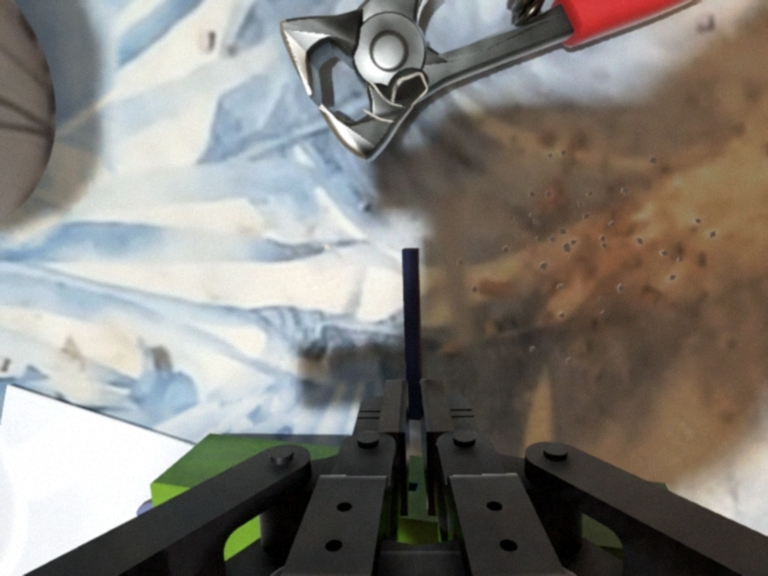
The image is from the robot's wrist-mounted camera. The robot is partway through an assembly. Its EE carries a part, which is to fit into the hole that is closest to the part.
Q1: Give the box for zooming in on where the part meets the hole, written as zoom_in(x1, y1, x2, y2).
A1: zoom_in(320, 300, 540, 520)
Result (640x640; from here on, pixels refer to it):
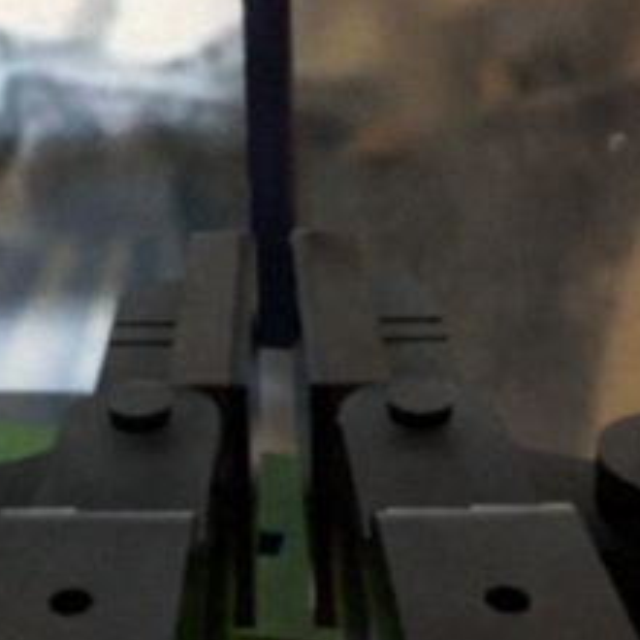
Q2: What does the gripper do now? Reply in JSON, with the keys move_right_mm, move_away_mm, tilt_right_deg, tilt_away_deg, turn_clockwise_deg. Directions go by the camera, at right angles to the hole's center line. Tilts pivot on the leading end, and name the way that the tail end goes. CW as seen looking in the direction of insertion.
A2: {"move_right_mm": -2.1, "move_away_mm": 2.6, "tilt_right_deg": 1, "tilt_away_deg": -1, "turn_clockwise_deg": 1}
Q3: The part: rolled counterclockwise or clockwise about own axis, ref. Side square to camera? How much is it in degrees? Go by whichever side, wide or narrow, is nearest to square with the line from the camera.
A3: Hard to tell from this view: probably between 32° clockwise and 3° clockwise. A closer look or another angle would help.
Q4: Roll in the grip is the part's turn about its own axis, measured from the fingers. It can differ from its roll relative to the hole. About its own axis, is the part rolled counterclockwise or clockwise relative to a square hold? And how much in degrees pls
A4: Hard to tell from this view: probably between 18° clockwise and 11° counterclockwise. I'd look again from closer, or from another side.
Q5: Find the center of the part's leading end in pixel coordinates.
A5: x=275, y=342
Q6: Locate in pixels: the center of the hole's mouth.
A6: x=259, y=542
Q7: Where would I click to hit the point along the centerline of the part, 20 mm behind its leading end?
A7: x=270, y=161
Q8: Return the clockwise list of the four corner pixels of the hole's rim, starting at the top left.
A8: x=240, y=528, x=285, y=533, x=278, y=557, x=232, y=551
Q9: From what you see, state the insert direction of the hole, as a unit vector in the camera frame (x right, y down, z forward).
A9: [0.03, 0.98, 0.21]
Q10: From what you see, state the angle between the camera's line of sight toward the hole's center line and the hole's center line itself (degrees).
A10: 56
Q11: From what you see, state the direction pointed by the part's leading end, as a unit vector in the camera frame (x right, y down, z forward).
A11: [0.04, 0.98, 0.20]
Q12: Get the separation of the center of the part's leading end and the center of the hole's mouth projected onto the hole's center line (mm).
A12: 25
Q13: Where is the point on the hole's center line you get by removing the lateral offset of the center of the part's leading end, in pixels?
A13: x=255, y=331
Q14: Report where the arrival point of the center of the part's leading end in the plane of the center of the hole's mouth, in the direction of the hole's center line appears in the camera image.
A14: x=278, y=557
